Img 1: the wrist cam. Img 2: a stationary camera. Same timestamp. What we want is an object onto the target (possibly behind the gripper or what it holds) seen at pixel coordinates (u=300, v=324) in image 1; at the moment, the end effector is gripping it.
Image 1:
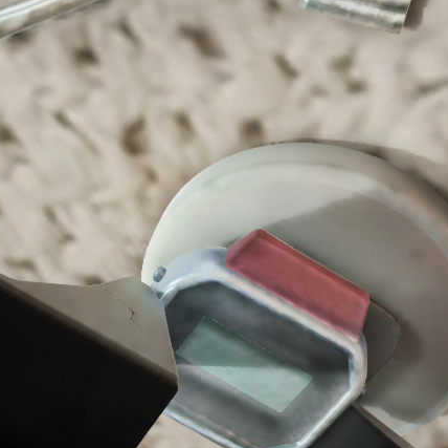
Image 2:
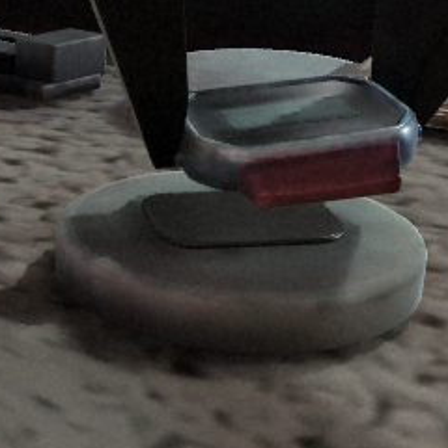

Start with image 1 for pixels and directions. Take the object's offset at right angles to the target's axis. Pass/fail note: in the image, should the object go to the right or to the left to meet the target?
To the right
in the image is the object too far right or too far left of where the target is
too far left
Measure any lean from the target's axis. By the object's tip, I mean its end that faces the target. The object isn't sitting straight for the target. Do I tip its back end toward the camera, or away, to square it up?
Away
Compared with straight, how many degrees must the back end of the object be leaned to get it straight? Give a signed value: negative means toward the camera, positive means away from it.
+2°
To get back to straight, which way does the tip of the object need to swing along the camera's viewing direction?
Toward the camera
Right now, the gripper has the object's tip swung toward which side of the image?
Left
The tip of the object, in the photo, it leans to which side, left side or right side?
left
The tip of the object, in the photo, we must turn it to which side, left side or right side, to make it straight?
right
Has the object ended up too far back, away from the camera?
No
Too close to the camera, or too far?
Too close.
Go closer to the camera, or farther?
Farther.
